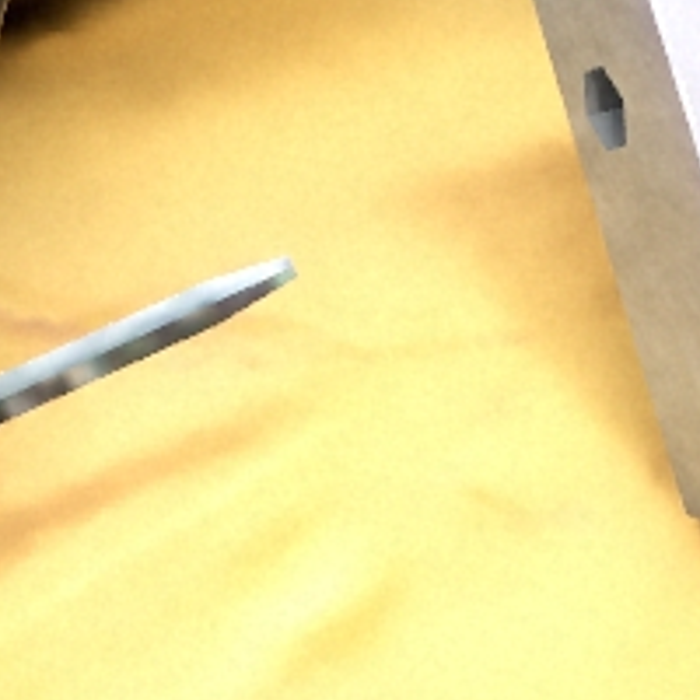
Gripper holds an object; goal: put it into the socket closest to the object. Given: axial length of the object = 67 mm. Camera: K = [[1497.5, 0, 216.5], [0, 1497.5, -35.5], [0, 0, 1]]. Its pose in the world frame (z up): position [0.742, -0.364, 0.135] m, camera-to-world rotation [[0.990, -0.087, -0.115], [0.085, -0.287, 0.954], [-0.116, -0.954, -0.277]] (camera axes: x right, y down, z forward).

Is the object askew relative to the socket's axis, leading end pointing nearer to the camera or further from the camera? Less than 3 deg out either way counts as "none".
Nearer
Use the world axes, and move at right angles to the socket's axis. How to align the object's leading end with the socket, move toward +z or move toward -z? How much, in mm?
+z, 7 mm
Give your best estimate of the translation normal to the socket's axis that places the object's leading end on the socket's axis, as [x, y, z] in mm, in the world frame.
[-0.7, 1.8, 7.1]
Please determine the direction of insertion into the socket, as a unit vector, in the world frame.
[0.93, 0.36, 0.00]
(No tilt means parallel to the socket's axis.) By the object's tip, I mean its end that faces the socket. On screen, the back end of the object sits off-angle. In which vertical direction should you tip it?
Up
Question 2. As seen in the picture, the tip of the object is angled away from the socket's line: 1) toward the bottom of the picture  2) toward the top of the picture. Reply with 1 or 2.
2
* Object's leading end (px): (292, 266)
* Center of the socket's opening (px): (604, 108)
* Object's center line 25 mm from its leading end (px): (31, 386)
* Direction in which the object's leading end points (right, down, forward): [0.91, -0.38, 0.16]
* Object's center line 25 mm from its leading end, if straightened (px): (15, 335)
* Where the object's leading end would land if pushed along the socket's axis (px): (618, 185)
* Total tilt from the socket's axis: 12 deg
